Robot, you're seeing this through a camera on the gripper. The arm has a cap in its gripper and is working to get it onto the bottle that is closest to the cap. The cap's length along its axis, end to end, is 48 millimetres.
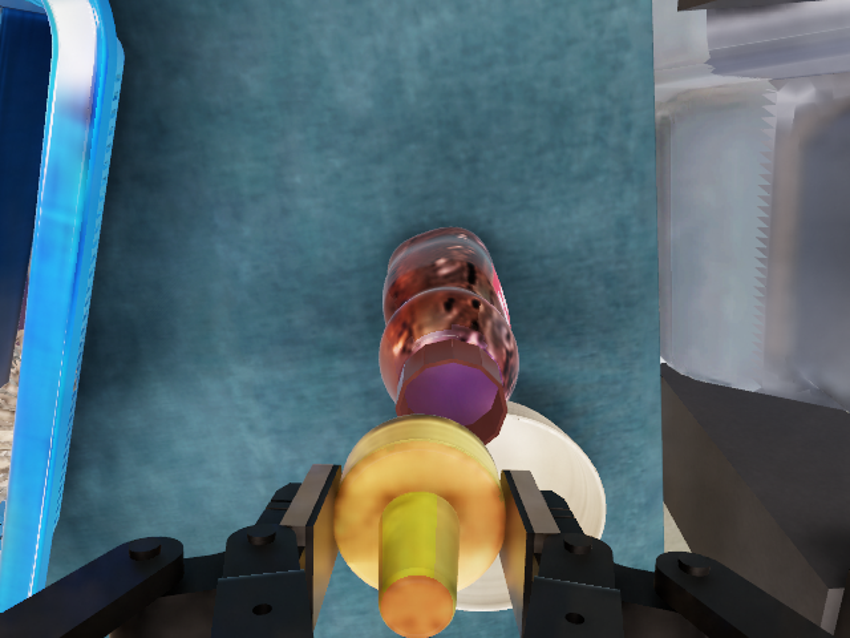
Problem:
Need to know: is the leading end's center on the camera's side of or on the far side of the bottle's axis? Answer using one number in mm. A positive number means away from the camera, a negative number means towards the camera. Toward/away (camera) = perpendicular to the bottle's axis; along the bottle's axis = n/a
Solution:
2.5

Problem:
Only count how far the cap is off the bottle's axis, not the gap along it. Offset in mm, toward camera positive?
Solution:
-2.5 mm
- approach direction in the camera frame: [0.01, -0.36, 0.93]
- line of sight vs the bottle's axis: 30°

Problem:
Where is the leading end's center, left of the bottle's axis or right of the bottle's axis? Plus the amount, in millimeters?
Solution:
9.3 mm left

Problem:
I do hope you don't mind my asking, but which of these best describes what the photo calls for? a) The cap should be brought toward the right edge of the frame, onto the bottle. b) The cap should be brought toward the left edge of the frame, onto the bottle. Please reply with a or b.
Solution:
a
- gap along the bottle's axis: 35.1 mm
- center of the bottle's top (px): [451, 409]

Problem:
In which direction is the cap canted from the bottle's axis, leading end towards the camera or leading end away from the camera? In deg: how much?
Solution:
9° away

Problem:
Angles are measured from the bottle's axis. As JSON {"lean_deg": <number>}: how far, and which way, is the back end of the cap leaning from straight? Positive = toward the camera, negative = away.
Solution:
{"lean_deg": 9}
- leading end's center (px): [420, 485]

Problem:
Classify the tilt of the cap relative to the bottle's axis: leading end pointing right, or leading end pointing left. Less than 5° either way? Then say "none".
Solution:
none
